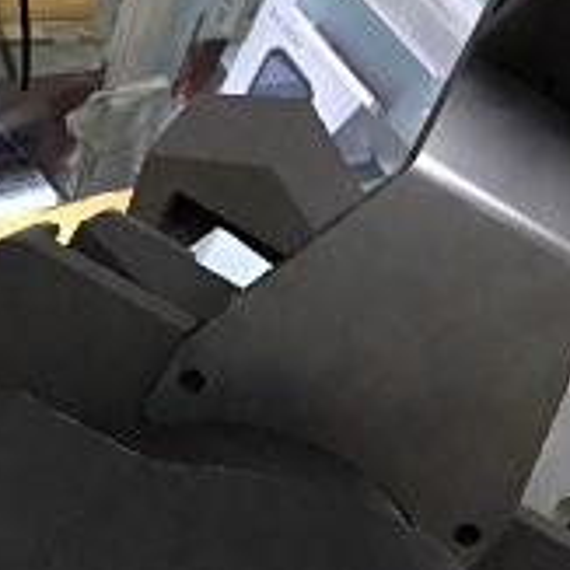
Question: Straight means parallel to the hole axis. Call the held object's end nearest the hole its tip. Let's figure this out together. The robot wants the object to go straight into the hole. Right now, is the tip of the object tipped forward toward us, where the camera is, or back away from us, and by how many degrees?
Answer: Forward toward us, 10 degrees.

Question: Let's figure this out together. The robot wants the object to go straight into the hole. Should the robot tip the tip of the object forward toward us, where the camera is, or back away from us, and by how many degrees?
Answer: Back away from us, 10 degrees.

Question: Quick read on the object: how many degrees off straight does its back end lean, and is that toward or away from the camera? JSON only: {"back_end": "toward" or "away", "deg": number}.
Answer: {"back_end": "away", "deg": 10}

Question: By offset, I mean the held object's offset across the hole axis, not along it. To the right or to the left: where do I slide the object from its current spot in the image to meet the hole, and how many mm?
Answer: To the left, 14.9 mm

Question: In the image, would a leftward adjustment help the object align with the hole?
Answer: Yes

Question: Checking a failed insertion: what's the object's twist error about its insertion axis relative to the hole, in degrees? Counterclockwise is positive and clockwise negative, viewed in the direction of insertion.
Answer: -13°
